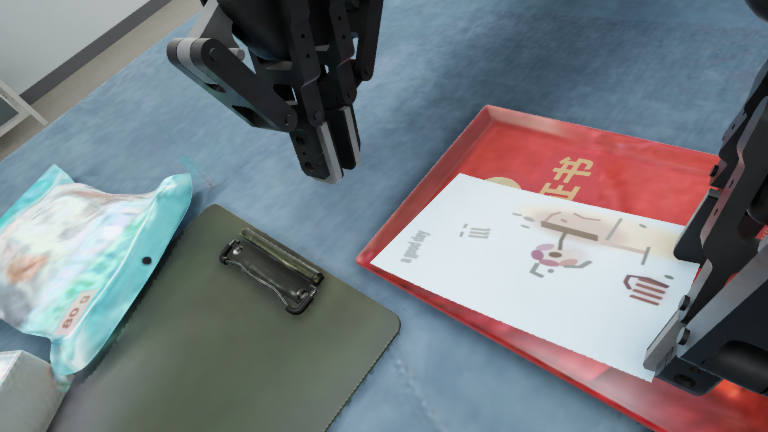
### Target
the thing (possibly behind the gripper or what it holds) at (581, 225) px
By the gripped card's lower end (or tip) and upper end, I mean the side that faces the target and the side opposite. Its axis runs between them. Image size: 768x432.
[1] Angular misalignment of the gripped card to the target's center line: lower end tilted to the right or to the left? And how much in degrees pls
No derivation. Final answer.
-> 2° left
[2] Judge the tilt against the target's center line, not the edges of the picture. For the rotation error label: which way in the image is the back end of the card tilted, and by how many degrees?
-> Right, 2°
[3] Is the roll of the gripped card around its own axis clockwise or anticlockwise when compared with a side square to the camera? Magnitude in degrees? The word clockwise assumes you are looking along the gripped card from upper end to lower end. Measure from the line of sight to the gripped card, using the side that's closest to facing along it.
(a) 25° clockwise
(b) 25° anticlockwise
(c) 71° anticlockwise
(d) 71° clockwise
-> a
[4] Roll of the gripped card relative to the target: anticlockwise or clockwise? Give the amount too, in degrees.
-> 4° anticlockwise
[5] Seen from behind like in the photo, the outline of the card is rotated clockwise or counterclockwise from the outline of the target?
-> counterclockwise
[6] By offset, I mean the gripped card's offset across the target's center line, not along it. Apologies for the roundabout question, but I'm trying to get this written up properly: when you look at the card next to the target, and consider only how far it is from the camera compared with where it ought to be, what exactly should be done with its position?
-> Move it farther from the camera
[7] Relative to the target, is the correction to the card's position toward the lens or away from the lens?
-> Away from the lens
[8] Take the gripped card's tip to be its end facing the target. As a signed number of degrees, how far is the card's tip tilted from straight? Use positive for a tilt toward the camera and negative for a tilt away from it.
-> +12°
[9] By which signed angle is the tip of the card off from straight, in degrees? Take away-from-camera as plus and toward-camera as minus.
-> -12°
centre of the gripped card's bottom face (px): [561, 262]
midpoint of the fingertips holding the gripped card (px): [688, 309]
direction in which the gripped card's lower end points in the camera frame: [0.25, 0.77, 0.59]
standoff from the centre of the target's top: 15 mm
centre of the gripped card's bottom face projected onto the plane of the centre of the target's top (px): [563, 277]
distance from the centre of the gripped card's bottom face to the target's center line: 35 mm
